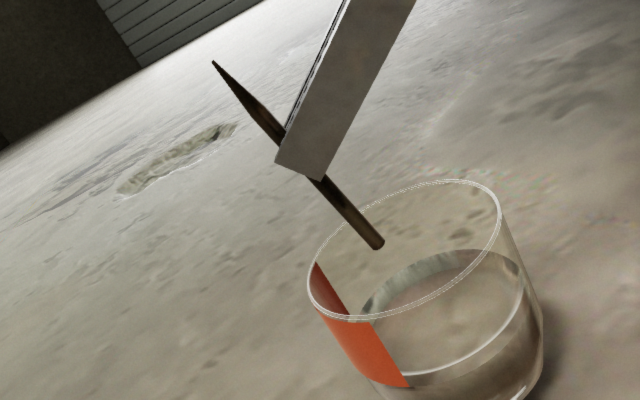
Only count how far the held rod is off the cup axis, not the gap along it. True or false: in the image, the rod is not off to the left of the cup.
False

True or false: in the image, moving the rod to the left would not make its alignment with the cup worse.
False

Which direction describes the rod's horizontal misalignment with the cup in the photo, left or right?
Left

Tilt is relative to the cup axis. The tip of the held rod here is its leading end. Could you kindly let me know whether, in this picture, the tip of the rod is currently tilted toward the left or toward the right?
The tip is tilted toward the right.

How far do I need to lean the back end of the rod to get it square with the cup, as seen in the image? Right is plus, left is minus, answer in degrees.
11°

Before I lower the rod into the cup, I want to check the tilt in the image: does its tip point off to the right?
Yes
